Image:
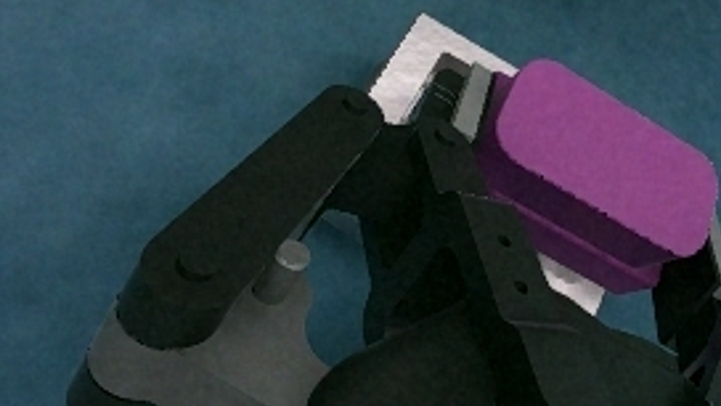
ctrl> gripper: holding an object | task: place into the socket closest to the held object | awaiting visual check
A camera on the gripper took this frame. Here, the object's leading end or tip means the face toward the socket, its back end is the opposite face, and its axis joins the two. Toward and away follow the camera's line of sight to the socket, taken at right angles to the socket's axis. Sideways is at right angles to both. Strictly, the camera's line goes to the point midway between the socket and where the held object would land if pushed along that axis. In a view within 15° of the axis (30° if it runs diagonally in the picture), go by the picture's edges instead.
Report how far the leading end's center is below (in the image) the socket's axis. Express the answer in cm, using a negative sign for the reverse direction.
1.57
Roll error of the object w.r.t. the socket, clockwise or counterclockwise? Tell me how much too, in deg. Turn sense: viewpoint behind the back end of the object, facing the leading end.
Counterclockwise, 1°
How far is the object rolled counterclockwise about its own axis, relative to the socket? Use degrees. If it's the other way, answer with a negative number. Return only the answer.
1
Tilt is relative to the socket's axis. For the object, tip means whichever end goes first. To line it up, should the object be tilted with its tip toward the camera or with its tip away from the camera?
Tilt it 9° with its tip away from the camera.
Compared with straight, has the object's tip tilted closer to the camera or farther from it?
Closer to the camera.
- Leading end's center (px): (545, 193)
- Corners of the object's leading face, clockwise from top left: (472, 91), (651, 198), (620, 298), (422, 187)
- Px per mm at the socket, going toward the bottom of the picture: 3.4
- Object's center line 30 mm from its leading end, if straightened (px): (582, 176)
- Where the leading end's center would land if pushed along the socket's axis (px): (534, 198)
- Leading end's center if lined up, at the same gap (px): (520, 142)
